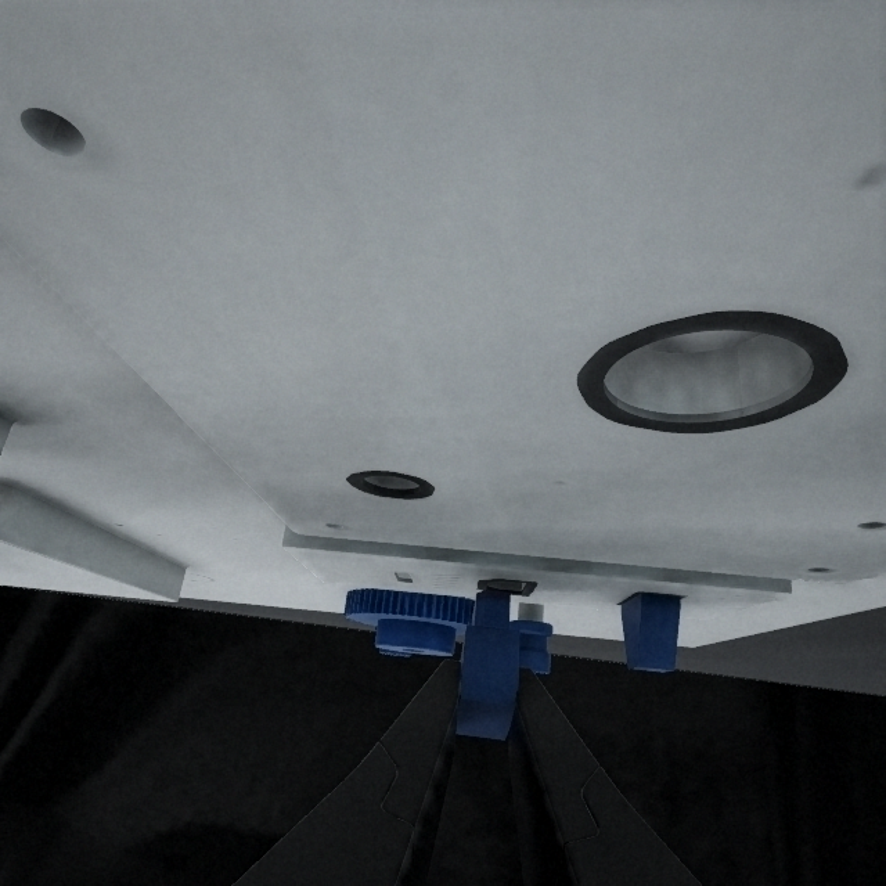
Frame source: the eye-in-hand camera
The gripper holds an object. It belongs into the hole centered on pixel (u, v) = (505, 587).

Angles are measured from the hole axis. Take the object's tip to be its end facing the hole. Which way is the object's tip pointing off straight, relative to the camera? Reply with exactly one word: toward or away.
away

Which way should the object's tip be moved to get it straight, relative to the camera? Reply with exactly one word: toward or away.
toward

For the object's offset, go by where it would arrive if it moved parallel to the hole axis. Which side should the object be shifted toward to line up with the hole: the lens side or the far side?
the far side

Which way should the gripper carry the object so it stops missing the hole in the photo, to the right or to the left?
It should carry it to the right.
